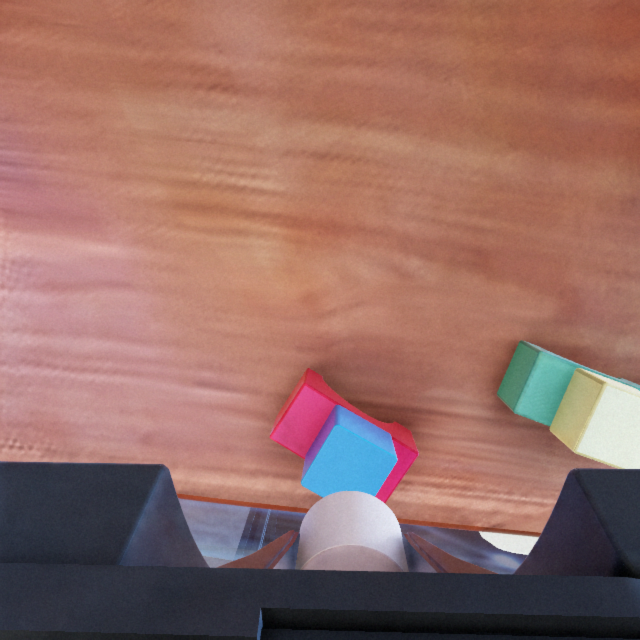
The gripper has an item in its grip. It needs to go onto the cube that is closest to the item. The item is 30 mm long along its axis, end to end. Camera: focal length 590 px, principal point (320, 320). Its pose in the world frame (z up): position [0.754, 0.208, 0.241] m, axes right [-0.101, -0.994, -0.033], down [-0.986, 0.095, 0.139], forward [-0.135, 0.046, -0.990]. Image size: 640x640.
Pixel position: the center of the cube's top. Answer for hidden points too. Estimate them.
(348, 471)
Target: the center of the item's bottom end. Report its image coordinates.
(350, 538)
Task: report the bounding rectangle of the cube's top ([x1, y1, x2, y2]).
[298, 422, 399, 519]
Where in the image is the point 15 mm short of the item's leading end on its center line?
(351, 568)
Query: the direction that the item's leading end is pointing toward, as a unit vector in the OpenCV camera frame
[0.04, -0.13, 0.99]
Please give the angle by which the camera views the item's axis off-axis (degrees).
27.6°
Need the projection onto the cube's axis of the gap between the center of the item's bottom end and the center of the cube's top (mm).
69.7 mm
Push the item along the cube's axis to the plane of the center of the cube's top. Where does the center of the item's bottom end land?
(347, 449)
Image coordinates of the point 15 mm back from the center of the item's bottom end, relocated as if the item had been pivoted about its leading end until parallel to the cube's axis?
(351, 568)
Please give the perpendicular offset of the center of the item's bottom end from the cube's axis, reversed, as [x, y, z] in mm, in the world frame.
[-9.1, 0.2, 0.0]
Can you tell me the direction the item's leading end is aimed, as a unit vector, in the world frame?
[-0.01, 0.00, -1.00]
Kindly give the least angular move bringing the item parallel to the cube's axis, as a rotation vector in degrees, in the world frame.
[0, -1, 0]
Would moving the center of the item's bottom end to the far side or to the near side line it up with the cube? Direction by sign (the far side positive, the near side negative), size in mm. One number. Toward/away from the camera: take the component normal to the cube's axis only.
9.1
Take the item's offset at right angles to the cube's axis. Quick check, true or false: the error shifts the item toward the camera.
True
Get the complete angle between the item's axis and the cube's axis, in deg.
0.7°
